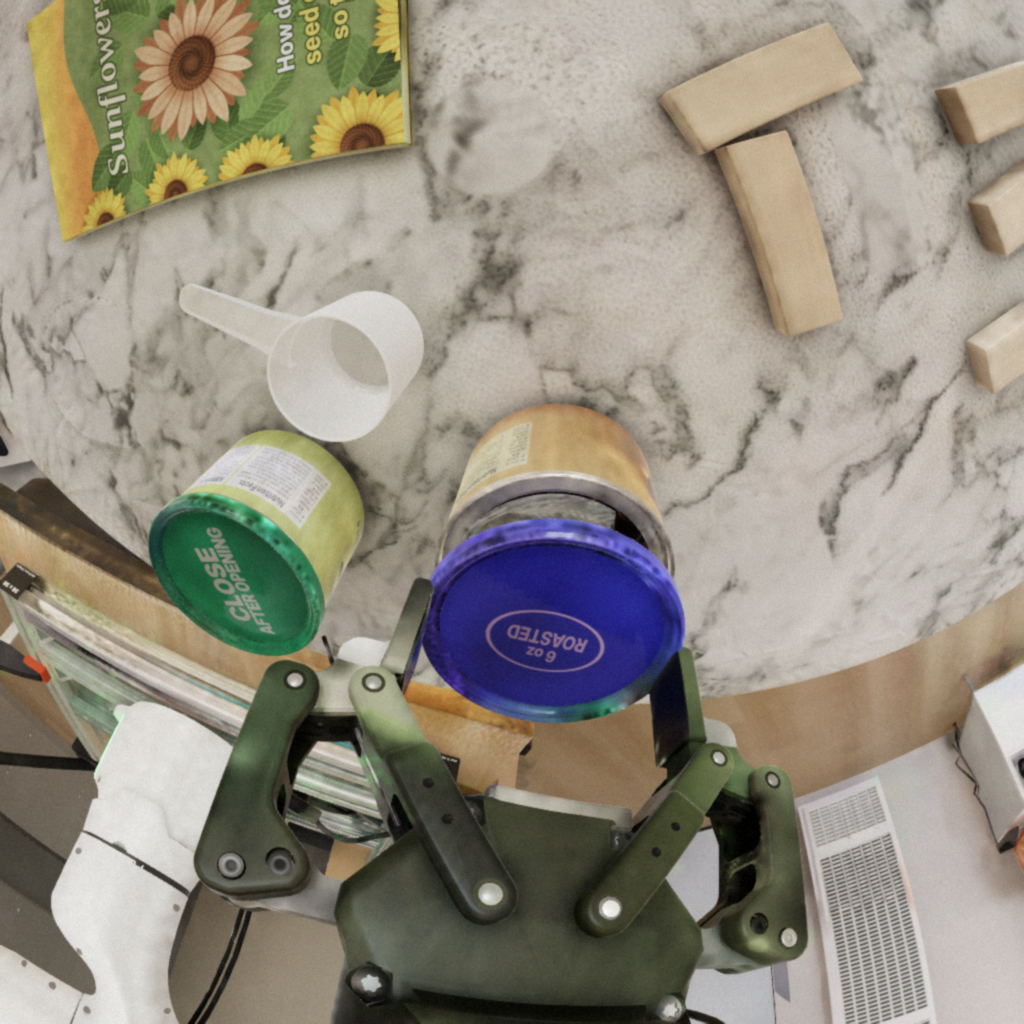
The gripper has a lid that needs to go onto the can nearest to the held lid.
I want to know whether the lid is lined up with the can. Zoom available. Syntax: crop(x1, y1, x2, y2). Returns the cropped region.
crop(340, 380, 760, 800)
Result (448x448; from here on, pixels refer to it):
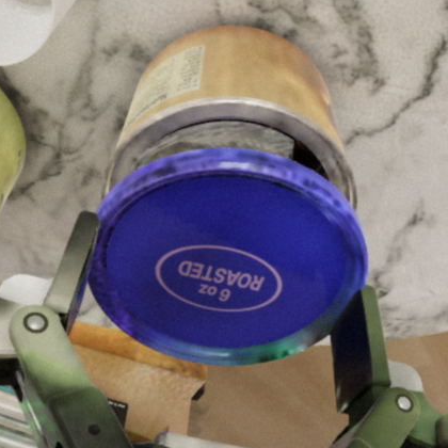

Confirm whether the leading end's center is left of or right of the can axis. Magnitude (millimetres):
0.3 mm left

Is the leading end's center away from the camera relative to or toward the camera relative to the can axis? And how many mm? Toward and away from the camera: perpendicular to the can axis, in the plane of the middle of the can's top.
4.3 mm away

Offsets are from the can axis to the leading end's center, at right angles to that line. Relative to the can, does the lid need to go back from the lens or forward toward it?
Forward toward the lens, 4.3 mm.

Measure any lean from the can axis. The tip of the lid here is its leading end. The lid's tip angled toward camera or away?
away

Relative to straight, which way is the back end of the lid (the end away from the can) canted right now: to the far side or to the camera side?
Camera side
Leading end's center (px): (225, 266)
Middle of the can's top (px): (228, 214)
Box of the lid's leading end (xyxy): [87, 147, 365, 351]
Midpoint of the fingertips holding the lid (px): (227, 246)
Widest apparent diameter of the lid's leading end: 278 px
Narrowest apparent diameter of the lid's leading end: 203 px
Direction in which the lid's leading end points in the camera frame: [0.10, -0.51, 0.85]
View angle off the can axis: 41°
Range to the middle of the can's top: 18.2 cm
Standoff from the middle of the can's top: 19.6 mm
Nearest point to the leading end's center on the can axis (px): (226, 256)
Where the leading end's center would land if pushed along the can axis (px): (227, 223)
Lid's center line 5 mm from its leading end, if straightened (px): (224, 278)
